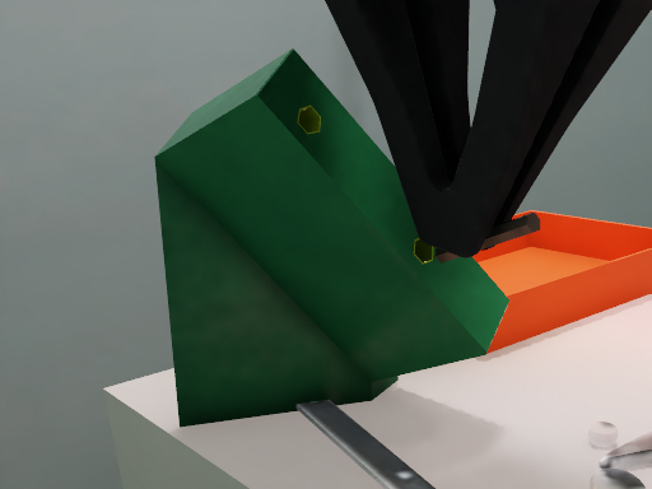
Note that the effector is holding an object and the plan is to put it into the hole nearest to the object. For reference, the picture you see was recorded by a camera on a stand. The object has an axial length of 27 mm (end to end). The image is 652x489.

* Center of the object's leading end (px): [441, 254]
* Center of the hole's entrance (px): [423, 250]
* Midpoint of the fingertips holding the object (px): [456, 245]
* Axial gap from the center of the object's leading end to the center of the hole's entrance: 4.7 mm
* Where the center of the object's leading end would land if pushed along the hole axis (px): [426, 259]
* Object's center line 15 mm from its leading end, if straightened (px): [492, 236]
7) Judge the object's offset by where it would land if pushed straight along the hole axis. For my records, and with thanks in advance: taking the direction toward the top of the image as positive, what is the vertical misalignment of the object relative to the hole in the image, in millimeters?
-2.2 mm
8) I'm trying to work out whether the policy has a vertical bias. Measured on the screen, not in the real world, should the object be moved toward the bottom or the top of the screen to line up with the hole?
Top
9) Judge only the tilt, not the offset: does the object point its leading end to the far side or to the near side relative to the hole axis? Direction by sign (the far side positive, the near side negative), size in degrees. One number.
2
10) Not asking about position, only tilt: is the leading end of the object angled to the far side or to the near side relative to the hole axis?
Far side
